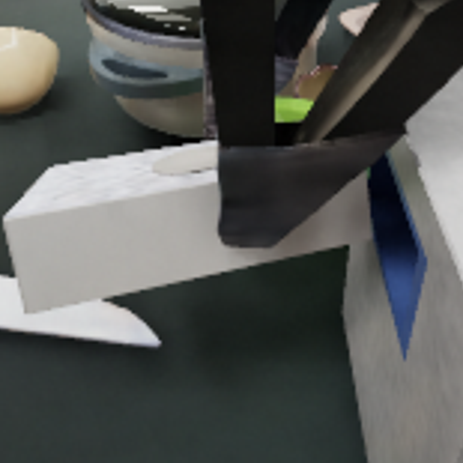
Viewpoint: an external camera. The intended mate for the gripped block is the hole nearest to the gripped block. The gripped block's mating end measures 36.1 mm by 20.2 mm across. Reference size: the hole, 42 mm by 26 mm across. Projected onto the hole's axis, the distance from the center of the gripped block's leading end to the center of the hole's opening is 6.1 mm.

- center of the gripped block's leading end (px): (350, 174)
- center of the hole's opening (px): (387, 221)
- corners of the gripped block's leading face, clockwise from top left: (331, 121), (365, 154), (374, 239), (338, 189)
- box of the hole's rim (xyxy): [366, 123, 418, 335]
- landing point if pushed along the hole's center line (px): (374, 173)
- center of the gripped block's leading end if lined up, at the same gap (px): (361, 222)
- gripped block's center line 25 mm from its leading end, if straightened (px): (249, 179)
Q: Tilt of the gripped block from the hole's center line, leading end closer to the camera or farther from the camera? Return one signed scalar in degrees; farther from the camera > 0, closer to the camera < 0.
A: 1
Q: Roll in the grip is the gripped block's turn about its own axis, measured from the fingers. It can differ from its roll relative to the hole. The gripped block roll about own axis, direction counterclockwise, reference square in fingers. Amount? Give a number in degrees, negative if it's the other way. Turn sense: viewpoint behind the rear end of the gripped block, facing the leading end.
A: 17
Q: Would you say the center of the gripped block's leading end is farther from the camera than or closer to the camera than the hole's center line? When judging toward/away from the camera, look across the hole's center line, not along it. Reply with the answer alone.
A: farther
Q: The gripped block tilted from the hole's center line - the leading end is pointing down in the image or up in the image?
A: up
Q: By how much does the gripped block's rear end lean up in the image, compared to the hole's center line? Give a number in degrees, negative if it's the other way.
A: -7
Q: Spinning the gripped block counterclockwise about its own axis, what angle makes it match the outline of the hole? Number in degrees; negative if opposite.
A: -24
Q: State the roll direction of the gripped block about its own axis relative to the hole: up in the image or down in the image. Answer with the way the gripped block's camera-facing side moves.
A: up
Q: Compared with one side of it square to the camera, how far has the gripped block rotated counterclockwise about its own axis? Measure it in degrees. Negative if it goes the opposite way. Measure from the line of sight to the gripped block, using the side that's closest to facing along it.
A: -19
